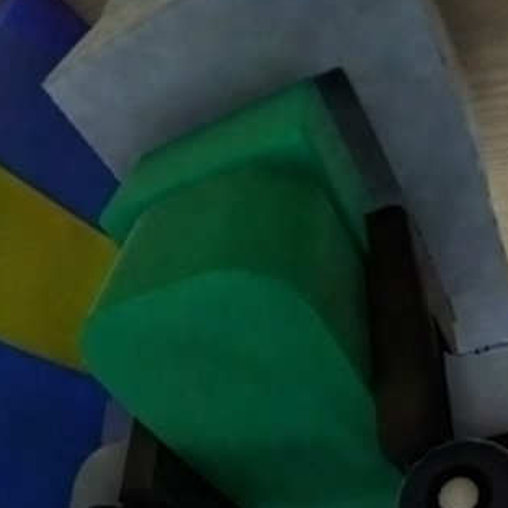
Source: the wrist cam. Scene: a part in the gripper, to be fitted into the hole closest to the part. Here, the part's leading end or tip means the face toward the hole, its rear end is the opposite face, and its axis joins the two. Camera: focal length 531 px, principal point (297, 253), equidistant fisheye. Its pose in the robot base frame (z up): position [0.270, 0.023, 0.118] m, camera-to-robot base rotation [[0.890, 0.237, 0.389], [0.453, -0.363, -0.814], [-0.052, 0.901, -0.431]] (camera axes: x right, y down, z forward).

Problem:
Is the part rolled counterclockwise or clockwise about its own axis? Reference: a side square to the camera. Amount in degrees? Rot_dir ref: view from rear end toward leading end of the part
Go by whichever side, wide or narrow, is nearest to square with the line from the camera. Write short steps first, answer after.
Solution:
Across its leading end, its midline runs from (233, 292) to (390, 239)
Square to the camera, that would run from (221, 260) to (394, 274)
So it's rolled about 29° counterclockwise
Final answer: counterclockwise, 29°

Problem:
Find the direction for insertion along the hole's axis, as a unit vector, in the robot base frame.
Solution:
[0.13, -0.32, -0.94]

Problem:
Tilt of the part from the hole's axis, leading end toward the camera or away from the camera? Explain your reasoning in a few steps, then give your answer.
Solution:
Leading end at (307, 267)
30 mm back along its center line: (296, 404)
If it were straight, that would be at (307, 419)
The difference has a component of 12.9 px toward the camera
At about 3.41 px/mm, that's 12.9 / 3.41 = 3.8 mm
Its rear end leans asin(3.8 / 30) = 7° that way, so its leading end points away from the camera
Final answer: away

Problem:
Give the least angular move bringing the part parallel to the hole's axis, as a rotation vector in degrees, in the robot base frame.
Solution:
[5, 6, -1]

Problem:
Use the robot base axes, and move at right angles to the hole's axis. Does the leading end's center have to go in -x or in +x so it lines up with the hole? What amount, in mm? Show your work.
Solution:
Move right ≈ 4.0 mm, along [0.87, 0.49, -0.05]
Move away from the camera ≈ 0.1 mm, along [0.48, -0.81, 0.34]
x: 4.0 × 0.87 + 0.1 × 0.48 = 3.5 mm
Final answer: +x, 3.5 mm

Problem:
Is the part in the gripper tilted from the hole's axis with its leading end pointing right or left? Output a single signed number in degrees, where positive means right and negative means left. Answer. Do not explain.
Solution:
3

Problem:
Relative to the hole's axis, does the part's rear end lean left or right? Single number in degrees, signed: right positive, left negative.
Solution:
-3

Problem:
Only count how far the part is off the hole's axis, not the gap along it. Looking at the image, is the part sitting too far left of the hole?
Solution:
Yes

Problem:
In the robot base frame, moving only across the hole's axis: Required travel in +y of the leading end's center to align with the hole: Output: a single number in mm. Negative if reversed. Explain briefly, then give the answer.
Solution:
Move right ≈ 4.0 mm, along [0.87, 0.49, -0.05]
Move away from the camera ≈ 0.1 mm, along [0.48, -0.81, 0.34]
y: 4.0 × 0.49 + 0.1 × -0.81 = 1.9 mm
Final answer: 1.9
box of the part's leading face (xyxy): [137, 74, 441, 390]
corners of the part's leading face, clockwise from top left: (137, 156), (310, 74), (441, 353), (305, 390)
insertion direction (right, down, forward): [0.02, -0.70, 0.72]
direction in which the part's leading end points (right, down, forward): [0.07, -0.60, 0.80]
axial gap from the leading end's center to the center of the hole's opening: 4.7 mm
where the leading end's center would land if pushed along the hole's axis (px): (308, 249)
